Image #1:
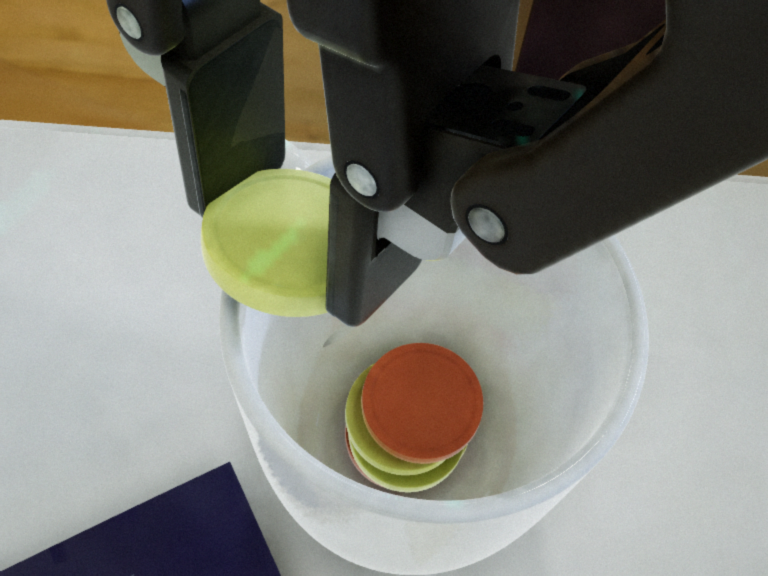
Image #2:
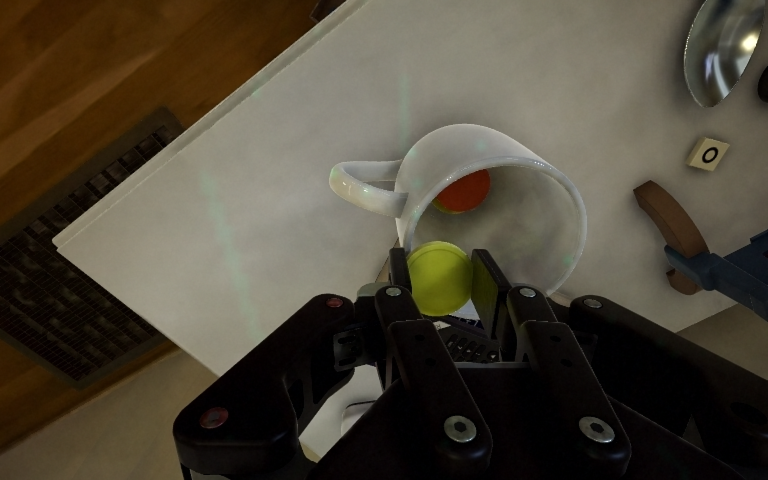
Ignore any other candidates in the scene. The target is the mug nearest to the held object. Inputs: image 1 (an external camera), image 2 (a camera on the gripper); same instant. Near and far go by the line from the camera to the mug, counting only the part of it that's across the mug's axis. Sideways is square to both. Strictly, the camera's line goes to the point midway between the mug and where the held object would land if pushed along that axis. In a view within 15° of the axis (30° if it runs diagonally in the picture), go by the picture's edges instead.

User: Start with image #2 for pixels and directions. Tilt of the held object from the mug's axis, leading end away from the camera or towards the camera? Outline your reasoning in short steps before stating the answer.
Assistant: Leading end at [436, 276]
10 mm back along its center line: [440, 284]
If it were straight, that would be at [440, 289]
The difference has a component of 4.5 px towards the camera
At about 1.96 px/mm, that's 4.5 / 1.96 = 2.3 mm
Its tail end leans asin(2.3 / 10) = 13° that way, so its leading end points away from the camera
So: Away
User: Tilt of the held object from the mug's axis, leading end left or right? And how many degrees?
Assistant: Left, 5 degrees
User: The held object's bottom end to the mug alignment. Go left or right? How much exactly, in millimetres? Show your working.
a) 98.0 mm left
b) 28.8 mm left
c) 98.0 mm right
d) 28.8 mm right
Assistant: Leading end at [436, 276], mug at [495, 248]
Gap along the axis ≈ 5.5 mm
Pushed straight in, it lands at [433, 270]
Its miss has a component of 64.9 px left
Scale that way ≈ 2.25 px/mm
Offset = 64.9 / 2.25 = 28.8 mm
So: d
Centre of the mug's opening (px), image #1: [435, 302]
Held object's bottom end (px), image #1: [290, 249]
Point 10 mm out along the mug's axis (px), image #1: [441, 277]
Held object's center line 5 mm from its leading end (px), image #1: [292, 231]
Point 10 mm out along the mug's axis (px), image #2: [502, 259]
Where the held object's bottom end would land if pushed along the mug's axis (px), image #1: [292, 263]
